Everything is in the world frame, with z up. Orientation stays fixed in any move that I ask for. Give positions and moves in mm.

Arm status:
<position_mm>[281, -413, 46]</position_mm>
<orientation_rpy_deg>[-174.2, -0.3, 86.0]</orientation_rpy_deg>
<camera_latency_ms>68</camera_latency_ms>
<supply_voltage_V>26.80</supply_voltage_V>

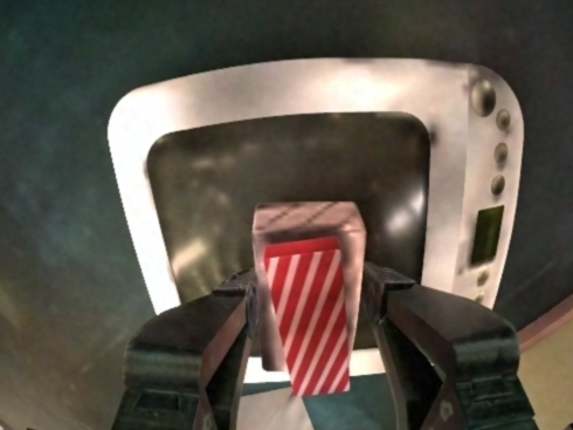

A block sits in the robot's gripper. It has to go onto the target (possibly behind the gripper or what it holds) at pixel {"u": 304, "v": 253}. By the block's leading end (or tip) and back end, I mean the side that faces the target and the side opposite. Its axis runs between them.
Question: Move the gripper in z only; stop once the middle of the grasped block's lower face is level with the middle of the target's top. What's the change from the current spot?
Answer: [0, 0, -9]

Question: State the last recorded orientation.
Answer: [-174.2, -0.3, 86.0]
